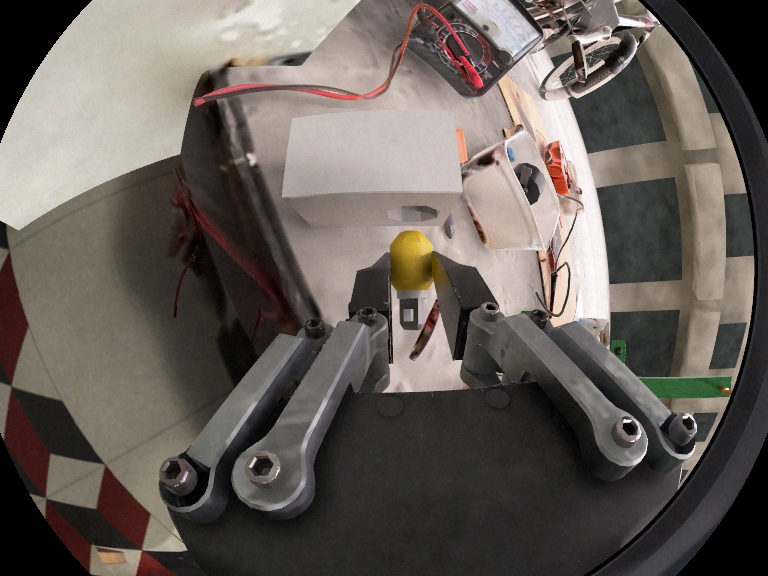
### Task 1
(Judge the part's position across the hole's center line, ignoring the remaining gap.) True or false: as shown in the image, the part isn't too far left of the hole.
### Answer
False
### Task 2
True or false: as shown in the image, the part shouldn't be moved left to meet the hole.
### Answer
True
